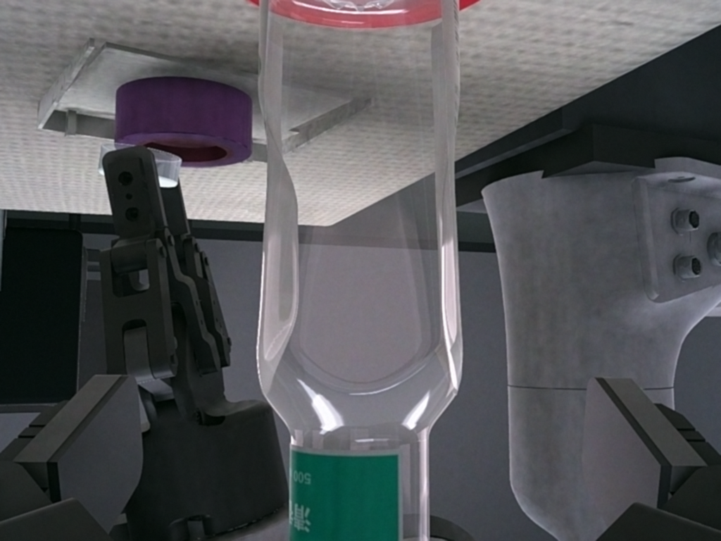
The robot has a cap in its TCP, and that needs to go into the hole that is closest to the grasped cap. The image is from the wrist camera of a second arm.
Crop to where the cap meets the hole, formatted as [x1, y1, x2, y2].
[0, 0, 330, 330]
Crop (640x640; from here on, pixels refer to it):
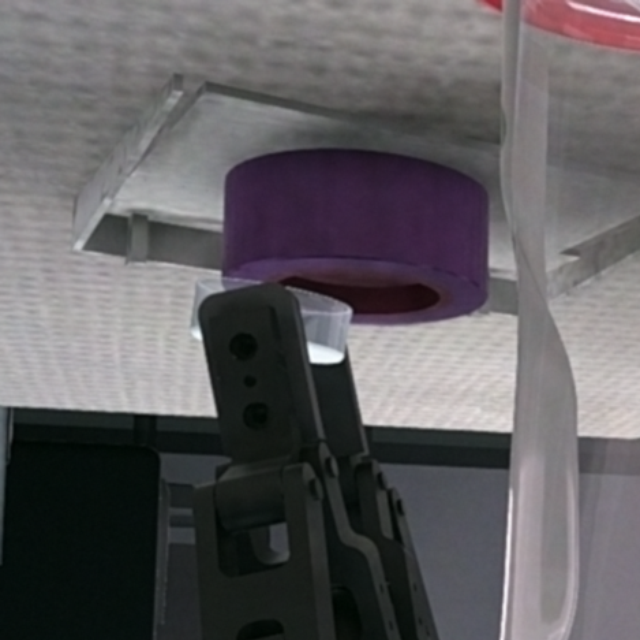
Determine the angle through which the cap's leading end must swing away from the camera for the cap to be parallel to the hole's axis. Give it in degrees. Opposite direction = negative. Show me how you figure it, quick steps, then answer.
Leading end at (275, 296)
10 mm back along its center line: (269, 336)
If it were straight, that would be at (274, 336)
The difference has a component of 0.9 px farther from the camera
At about 0.92 px/mm, that's 0.9 / 0.92 = 1.0 mm
Its tail end leans asin(1.0 / 10) = 6° that way, so its leading end points closer to the camera
Final answer: 6
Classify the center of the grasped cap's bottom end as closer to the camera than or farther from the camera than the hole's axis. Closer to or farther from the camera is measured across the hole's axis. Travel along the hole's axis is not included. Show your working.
Leading end at (275, 296), hole at (357, 294)
Gap along the axis ≈ 6.6 mm
Pushed straight in, it lands at (276, 270)
Its miss has a component of 18.9 px closer to the camera
Scale that way ≈ 1.02 px/mm
Offset = 18.9 / 1.02 = 18.5 mm
Final answer: closer
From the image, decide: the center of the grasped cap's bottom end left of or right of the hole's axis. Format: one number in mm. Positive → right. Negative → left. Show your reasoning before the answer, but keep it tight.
Leading end at (275, 296), hole at (357, 294)
Gap along the axis ≈ 6.6 mm
Pushed straight in, it lands at (276, 270)
Its miss has a component of 81.8 px left
Scale that way ≈ 4.06 px/mm
Offset = 81.8 / 4.06 = 20.1 mm
Final answer: -20.1
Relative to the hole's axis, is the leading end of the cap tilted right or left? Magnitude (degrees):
7° right
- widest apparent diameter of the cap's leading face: 158 px
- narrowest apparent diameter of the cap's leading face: 22 px
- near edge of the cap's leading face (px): (272, 284)
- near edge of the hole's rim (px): (360, 272)
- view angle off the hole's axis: 76°
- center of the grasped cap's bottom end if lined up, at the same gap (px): (356, 319)
